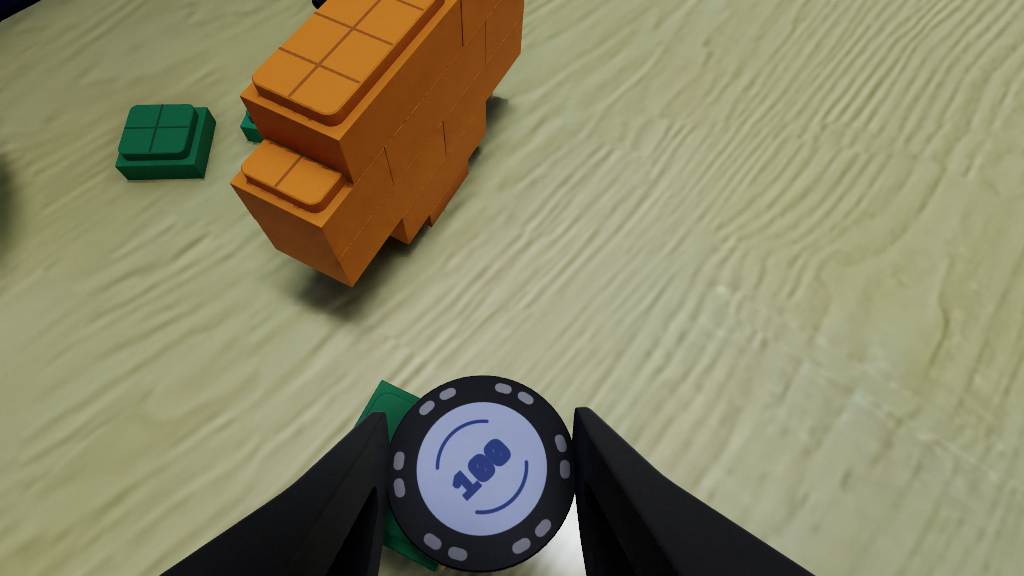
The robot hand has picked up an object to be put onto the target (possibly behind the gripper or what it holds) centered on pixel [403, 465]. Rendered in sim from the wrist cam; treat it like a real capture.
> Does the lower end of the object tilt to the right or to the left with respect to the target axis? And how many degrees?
0°
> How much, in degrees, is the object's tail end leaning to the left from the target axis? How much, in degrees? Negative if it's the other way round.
0
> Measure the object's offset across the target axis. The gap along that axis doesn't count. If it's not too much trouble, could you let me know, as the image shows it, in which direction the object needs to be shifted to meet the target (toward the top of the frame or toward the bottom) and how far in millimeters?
Toward the top of the frame, 1.1 mm
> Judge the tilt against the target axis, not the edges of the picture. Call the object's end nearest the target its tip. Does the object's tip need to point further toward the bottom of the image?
No
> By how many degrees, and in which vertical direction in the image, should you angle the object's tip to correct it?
5° up
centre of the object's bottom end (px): (481, 468)
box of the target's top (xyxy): [317, 386, 484, 554]
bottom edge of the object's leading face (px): (479, 573)
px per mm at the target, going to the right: 4.6
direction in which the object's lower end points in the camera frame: [-0.04, 0.50, 0.86]
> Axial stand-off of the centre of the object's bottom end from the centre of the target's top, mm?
Unclear when looking along the axis: probably 2 to 17 mm. A look from the side would settle it.
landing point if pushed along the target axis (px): (482, 471)
